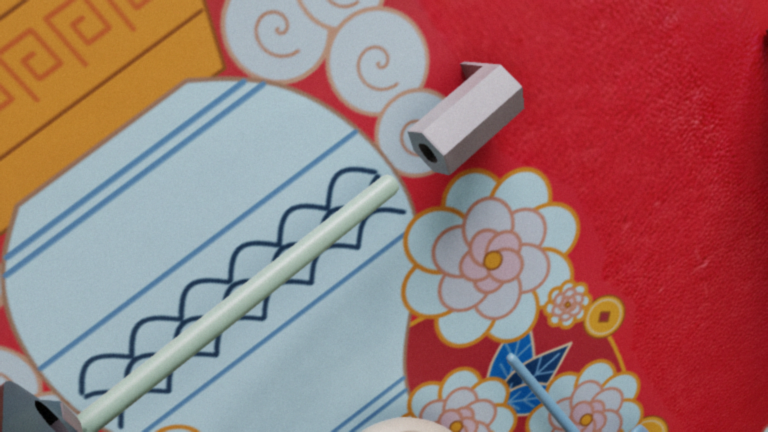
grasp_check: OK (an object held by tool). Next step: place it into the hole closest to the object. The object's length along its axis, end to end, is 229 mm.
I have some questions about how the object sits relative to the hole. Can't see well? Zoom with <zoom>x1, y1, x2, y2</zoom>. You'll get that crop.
<zoom>350, 120, 480, 250</zoom>
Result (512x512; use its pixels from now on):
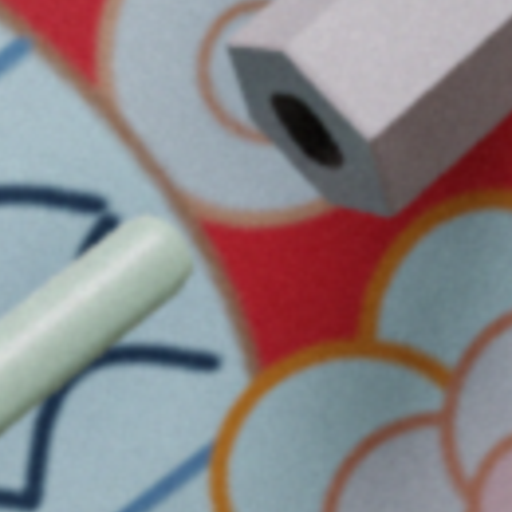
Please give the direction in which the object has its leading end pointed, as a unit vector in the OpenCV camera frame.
[0.74, -0.60, 0.32]
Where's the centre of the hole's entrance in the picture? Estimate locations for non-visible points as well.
(307, 130)
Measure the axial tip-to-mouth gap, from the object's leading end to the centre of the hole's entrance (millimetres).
12.9 mm
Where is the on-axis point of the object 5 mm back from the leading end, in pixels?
(125, 278)
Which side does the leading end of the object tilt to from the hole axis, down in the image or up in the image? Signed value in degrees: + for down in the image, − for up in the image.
3
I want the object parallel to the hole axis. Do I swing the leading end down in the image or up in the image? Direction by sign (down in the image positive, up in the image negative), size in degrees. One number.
-3
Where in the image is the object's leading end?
(175, 238)
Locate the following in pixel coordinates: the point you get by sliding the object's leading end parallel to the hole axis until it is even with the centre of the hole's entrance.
(303, 127)
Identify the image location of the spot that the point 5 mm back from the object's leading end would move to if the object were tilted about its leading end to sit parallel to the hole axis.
(125, 282)
